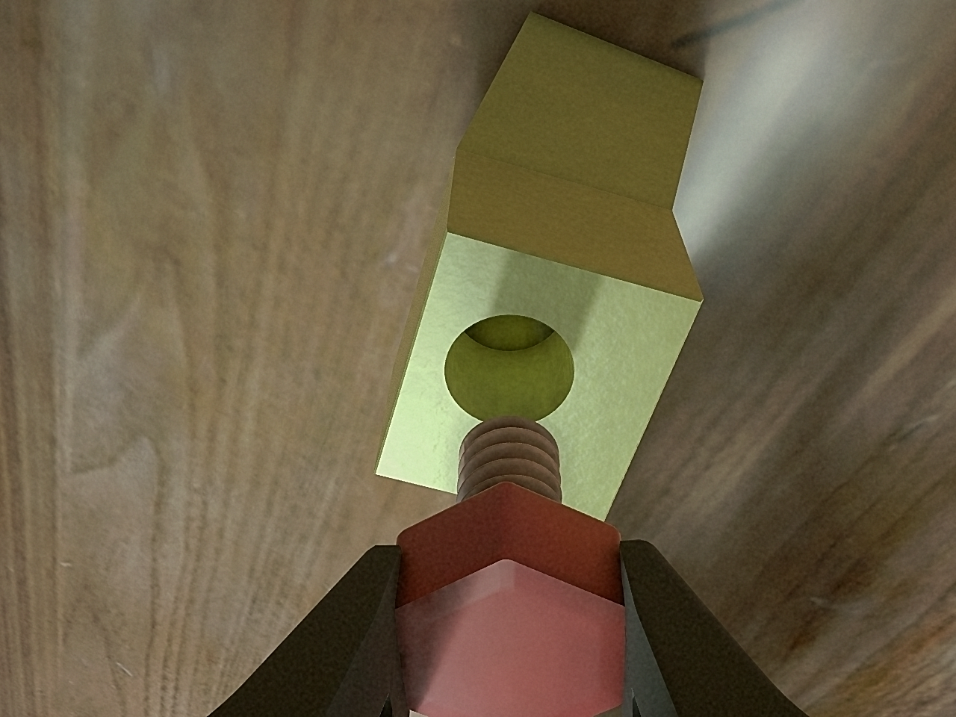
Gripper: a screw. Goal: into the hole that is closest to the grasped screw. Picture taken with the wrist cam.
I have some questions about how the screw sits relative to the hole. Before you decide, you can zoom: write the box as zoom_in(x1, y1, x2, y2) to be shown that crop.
zoom_in(250, 217, 750, 717)
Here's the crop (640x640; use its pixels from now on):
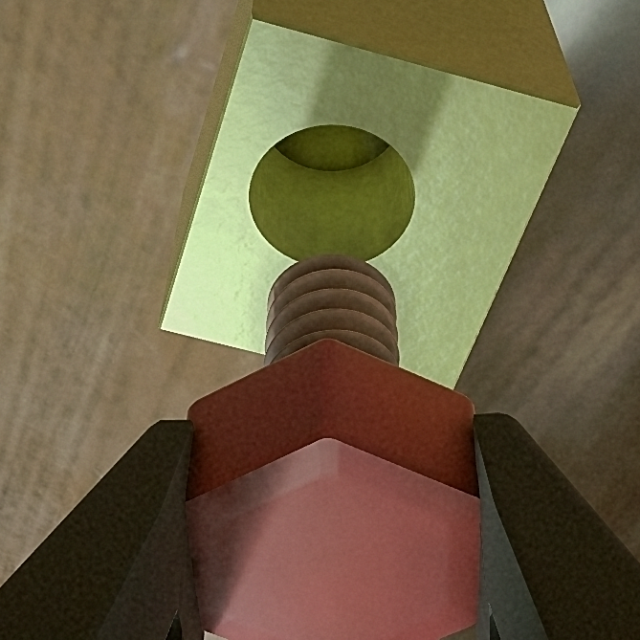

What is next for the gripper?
Move the screw 6 mm to the near side. Then push it straight in.

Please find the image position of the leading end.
(331, 300)

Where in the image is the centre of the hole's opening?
(331, 198)

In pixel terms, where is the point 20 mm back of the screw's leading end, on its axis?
(332, 444)

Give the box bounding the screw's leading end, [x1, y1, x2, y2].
[267, 248, 395, 350]

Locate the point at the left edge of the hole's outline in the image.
(248, 198)

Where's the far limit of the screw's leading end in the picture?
(331, 351)

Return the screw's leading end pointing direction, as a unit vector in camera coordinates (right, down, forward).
[0.02, -0.52, 0.85]

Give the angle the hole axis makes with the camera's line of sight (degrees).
31

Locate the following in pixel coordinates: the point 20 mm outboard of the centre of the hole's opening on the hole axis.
(332, 316)

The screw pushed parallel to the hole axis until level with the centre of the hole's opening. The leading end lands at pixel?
(331, 245)

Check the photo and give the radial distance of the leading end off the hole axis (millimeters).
6
